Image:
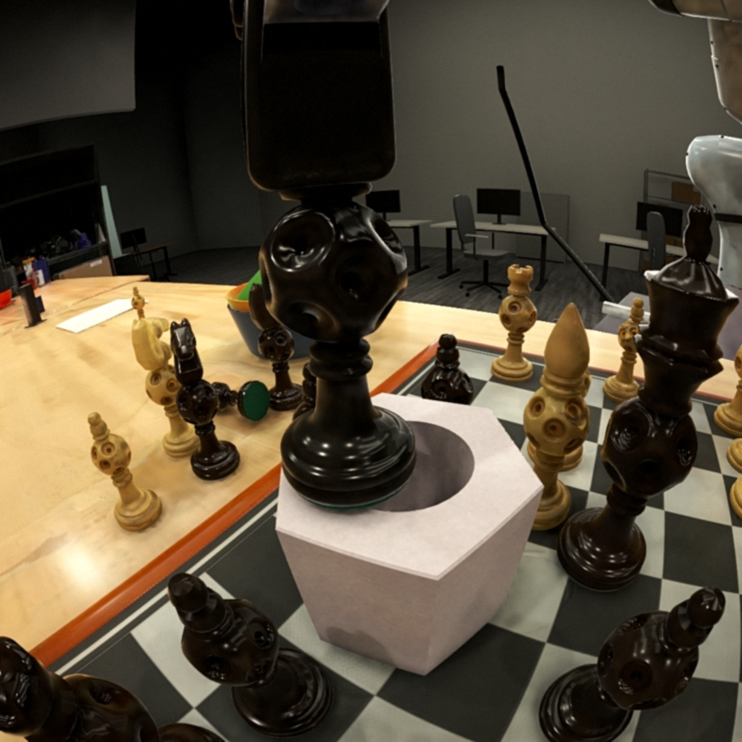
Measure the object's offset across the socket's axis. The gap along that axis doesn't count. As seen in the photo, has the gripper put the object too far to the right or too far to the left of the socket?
It has put it too far to the left.
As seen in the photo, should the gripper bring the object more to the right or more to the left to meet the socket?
It should bring it more to the right.
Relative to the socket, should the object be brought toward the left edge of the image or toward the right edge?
It should be brought toward the right edge.
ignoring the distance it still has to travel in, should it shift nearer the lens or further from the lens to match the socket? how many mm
further from the lens, 2 mm
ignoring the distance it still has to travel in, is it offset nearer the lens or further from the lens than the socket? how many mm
nearer the lens, 2 mm
